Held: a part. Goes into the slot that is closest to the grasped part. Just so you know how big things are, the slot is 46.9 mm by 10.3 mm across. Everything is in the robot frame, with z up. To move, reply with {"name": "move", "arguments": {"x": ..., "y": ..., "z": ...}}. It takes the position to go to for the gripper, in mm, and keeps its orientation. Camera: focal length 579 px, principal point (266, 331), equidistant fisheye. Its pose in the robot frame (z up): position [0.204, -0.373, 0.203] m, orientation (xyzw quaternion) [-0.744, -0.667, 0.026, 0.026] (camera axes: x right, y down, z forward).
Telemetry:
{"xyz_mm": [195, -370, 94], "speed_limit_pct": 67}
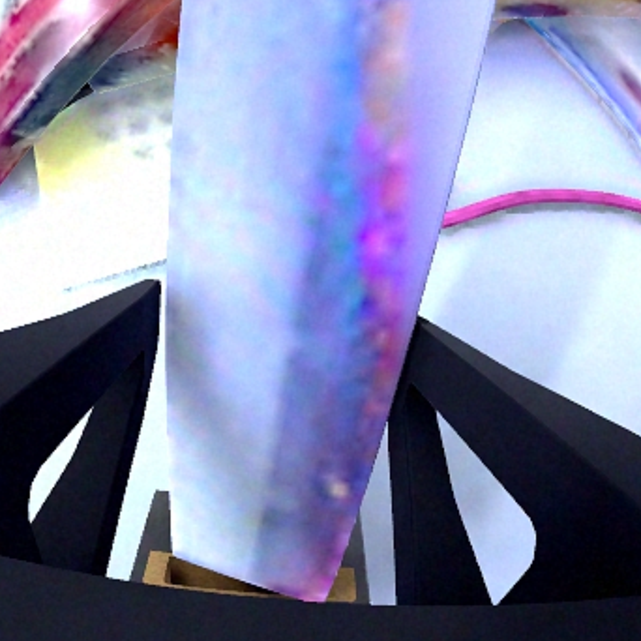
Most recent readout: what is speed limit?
67%
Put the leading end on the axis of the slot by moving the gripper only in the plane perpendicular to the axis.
{"name": "move", "arguments": {"x": 194, "y": -369, "z": 91}}
